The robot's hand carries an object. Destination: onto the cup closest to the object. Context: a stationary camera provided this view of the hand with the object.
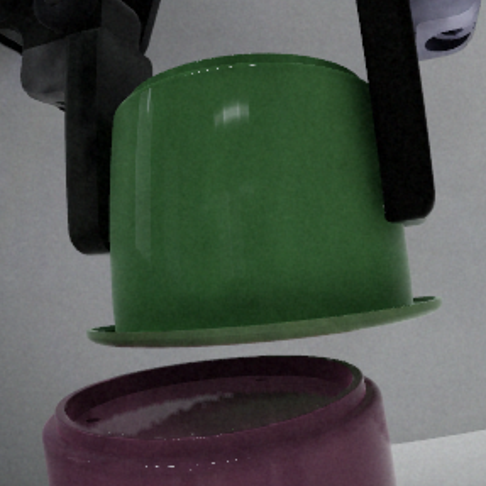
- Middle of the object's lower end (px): x=265, y=329
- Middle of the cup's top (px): x=208, y=387
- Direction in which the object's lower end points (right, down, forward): [0.10, 0.98, -0.18]
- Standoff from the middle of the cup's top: 5.7 mm
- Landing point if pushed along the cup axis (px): x=270, y=364
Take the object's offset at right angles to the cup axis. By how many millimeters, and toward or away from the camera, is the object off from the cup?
10.5 mm away from the camera.
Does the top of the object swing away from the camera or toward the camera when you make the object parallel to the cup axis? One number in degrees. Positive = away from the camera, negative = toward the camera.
-5.0
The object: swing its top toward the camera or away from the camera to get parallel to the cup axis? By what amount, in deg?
Toward, 5.0°
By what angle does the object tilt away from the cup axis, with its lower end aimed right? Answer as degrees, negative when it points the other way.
-1.4
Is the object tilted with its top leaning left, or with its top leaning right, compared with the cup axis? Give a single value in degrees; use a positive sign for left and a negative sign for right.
-1.4
